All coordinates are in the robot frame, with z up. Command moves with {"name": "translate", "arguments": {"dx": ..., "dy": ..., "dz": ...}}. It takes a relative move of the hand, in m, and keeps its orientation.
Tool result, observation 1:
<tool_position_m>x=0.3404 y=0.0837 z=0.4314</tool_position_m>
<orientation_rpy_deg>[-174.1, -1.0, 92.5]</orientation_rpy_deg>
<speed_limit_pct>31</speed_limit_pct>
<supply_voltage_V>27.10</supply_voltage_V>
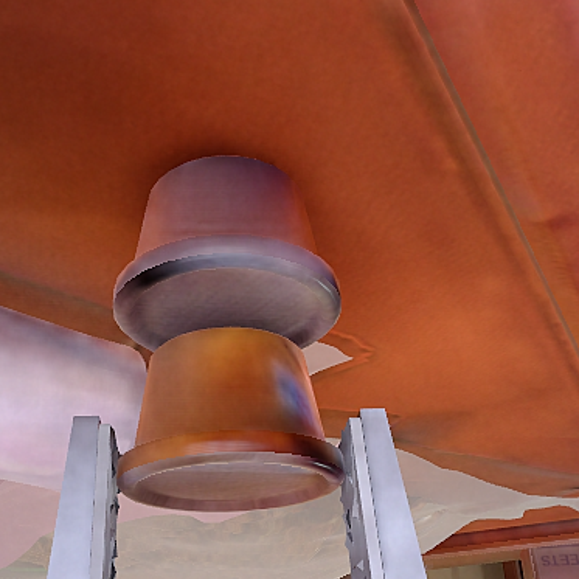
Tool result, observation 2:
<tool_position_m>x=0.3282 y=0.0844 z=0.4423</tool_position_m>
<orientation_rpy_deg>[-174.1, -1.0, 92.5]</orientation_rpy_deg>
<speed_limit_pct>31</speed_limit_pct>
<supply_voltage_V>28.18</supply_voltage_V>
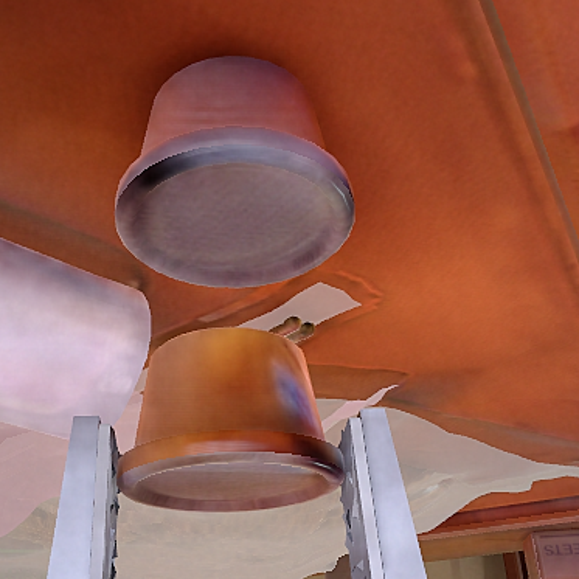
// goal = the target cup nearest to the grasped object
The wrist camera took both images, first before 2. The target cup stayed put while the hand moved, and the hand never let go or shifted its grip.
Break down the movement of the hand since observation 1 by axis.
x=-0.0122 y=0.0007 z=0.0109
